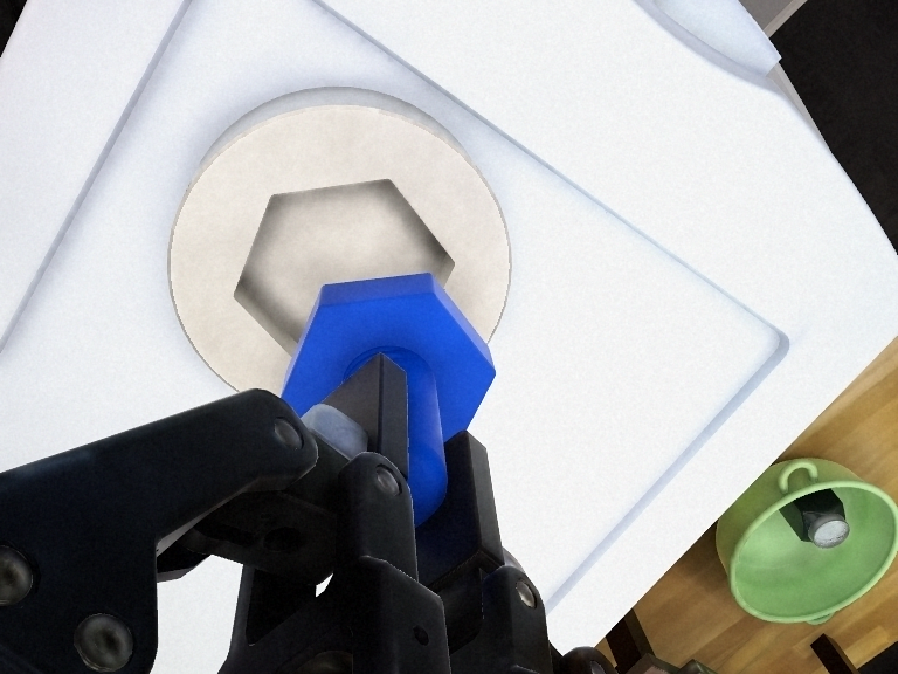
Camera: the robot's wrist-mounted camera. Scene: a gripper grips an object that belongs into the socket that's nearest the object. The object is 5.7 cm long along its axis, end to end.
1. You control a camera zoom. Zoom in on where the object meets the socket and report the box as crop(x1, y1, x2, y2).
crop(90, 40, 550, 500)
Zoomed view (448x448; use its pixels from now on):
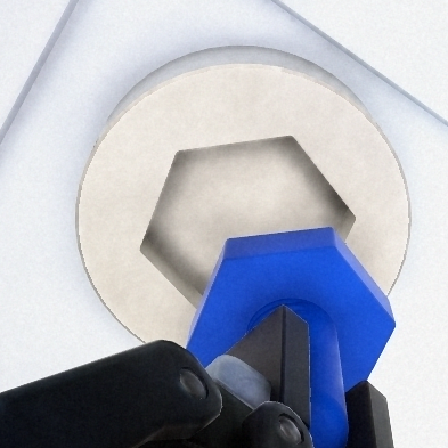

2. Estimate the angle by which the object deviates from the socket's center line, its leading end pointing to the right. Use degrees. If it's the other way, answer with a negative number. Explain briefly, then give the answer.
Leading end at (290, 312)
10 mm back along its center line: (291, 330)
If it were straight, that would be at (294, 331)
The difference has a component of 2.9 px to the left
At about 4.01 px/mm, that's 2.9 / 4.01 = 0.7 mm
Its tail end leans asin(0.7 / 10) = 4° that way, so its leading end points to the right
Answer: 4

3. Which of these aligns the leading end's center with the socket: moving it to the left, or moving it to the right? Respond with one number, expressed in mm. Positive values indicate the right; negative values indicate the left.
-8.0

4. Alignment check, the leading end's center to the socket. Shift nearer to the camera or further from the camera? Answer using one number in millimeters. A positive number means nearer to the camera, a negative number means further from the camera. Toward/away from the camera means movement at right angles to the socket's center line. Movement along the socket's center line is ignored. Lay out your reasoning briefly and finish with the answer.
Leading end at (290, 312), socket at (249, 233)
Gap along the axis ≈ 16.4 mm
Pushed straight in, it lands at (285, 284)
Its miss has a component of 54.9 px further from the camera
Scale that way ≈ 3.31 px/mm
Offset = 54.9 / 3.31 = 16.6 mm
Answer: 16.6
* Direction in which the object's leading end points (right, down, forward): [-0.08, -0.43, 0.90]
